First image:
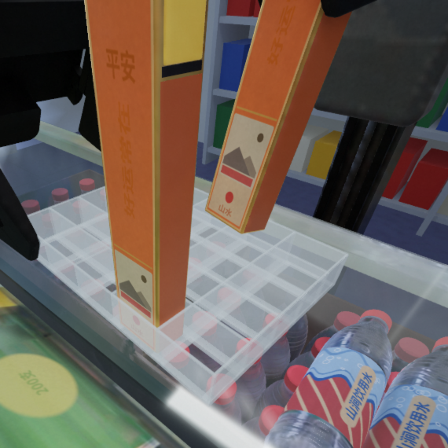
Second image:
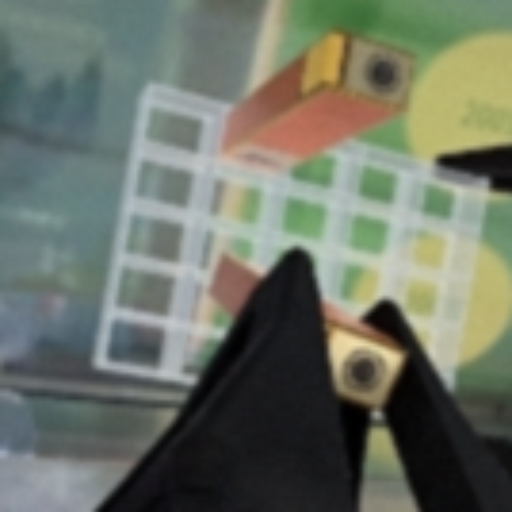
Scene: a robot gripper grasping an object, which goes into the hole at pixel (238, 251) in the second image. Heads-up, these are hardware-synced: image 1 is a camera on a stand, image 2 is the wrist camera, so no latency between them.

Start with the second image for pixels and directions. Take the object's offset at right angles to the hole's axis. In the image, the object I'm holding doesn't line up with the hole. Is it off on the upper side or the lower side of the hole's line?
lower
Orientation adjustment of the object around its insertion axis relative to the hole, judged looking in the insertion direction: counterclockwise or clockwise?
counterclockwise
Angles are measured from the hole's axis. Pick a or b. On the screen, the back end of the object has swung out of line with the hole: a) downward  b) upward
a
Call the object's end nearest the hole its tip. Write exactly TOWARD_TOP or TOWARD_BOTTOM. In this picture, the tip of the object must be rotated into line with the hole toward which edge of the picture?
TOWARD_BOTTOM
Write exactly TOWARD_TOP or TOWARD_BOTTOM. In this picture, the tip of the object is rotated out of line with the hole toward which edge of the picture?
TOWARD_TOP
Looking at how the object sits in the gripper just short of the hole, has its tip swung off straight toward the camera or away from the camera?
Its tip has swung 7.4° away from the camera.
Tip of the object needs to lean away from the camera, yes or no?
No
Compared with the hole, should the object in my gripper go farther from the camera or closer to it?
It should go farther from the camera.
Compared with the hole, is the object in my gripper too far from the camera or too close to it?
It's too close to the camera.
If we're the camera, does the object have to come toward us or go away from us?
away from us
